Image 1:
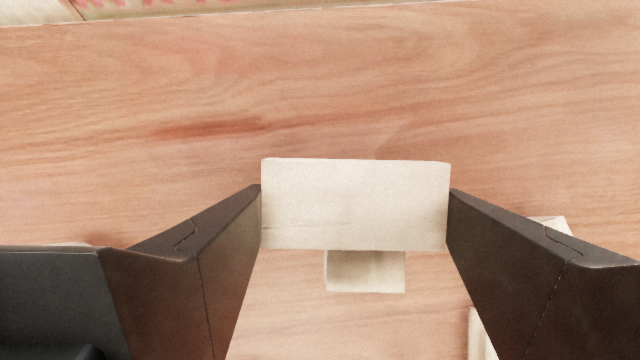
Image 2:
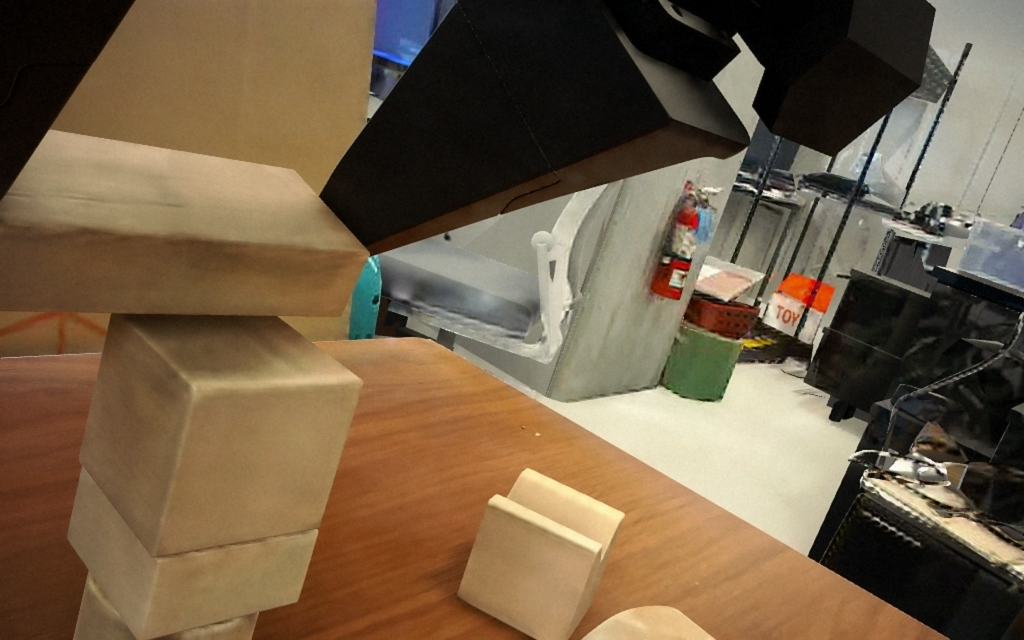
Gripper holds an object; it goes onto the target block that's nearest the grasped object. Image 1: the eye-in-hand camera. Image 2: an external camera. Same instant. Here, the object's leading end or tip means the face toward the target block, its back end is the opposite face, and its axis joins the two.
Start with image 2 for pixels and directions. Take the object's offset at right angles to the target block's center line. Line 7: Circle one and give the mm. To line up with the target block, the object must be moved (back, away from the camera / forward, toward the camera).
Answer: Forward, toward the camera, 13.2 mm
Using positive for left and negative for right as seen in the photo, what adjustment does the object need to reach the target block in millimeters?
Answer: -15.9 mm
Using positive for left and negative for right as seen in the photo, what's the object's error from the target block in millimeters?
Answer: +15.9 mm
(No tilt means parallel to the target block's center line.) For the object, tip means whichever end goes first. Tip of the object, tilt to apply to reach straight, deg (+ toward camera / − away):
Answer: 12°
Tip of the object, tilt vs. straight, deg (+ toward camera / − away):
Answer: -12°
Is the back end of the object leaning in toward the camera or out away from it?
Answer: toward
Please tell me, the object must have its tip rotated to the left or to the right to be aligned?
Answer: To the right.
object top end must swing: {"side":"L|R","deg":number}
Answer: {"side":"L","deg":7}
